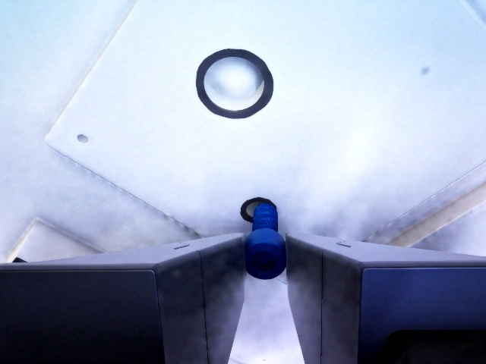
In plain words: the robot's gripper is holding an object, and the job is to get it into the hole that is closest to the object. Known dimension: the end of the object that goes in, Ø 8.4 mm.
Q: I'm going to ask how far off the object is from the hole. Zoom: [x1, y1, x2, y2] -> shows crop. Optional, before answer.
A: [190, 170, 330, 310]
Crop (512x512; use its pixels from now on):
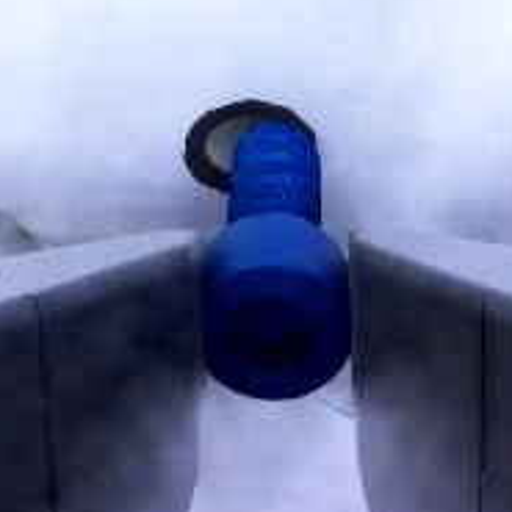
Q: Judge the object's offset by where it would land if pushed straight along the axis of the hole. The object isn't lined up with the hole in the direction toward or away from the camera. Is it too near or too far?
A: Too near
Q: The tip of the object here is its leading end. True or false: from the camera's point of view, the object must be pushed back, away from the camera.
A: True
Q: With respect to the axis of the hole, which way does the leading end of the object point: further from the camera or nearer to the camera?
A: further
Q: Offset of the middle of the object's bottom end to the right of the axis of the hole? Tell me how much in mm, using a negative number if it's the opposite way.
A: 2.5
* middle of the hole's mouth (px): (249, 149)
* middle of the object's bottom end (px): (275, 159)
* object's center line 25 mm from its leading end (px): (277, 305)
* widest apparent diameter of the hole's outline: 91 px
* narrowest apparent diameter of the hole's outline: 66 px
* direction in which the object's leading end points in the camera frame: [0.04, -0.40, 0.92]
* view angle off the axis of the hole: 43 deg
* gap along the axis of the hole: 3.8 mm
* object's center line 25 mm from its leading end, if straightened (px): (278, 371)
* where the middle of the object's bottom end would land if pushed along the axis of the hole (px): (275, 132)
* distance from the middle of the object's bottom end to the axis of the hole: 3.4 mm
